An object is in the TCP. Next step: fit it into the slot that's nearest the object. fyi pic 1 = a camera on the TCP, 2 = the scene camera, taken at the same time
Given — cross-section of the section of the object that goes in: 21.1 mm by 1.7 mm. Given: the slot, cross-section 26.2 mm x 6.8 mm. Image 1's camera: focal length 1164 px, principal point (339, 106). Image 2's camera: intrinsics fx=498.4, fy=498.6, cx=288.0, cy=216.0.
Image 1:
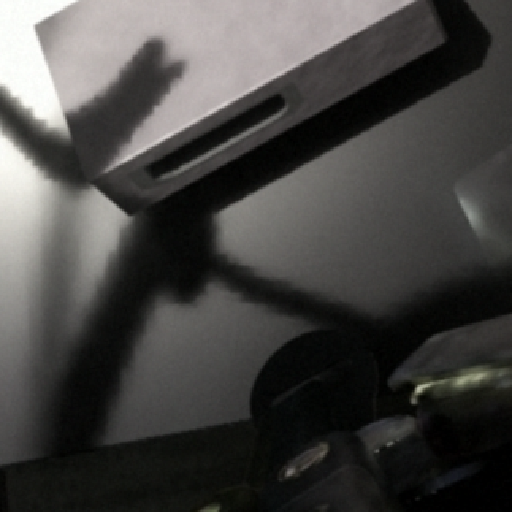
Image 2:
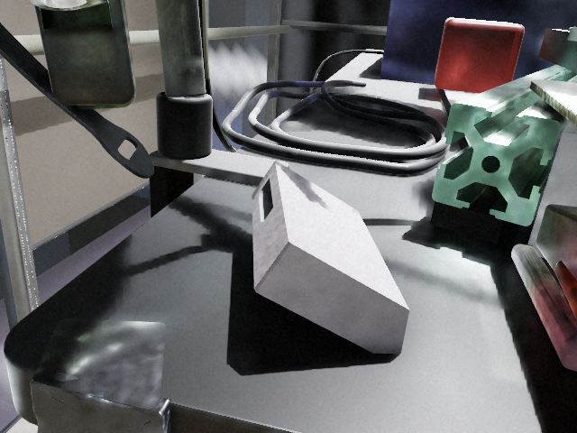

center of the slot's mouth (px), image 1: (218, 139)
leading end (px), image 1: (294, 339)
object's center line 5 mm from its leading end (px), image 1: (303, 362)
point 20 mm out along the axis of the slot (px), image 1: (259, 234)
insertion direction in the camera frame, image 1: [-0.39, -0.75, 0.54]
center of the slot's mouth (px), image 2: (265, 200)
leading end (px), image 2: (153, 174)
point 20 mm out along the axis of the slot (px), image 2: (209, 167)
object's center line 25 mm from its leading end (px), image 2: (88, 115)
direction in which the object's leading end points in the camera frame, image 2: [0.65, 0.66, 0.37]
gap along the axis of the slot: 33.1 mm
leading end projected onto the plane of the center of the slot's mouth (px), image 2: (244, 225)
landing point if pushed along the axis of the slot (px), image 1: (226, 180)

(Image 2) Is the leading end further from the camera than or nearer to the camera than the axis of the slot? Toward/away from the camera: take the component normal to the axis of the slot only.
further

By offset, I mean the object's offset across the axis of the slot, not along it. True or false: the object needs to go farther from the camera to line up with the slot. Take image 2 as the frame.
False

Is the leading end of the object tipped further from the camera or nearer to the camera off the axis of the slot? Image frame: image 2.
further

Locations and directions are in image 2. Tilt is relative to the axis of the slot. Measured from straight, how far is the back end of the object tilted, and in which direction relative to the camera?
6.6°, toward the camera

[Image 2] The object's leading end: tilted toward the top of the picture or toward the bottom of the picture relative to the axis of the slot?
down

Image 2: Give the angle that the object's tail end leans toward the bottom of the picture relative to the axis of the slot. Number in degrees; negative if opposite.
-13.9

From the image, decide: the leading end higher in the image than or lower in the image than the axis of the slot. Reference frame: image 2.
lower

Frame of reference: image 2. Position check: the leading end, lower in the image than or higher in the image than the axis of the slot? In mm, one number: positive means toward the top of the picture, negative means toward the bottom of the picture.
-10.4
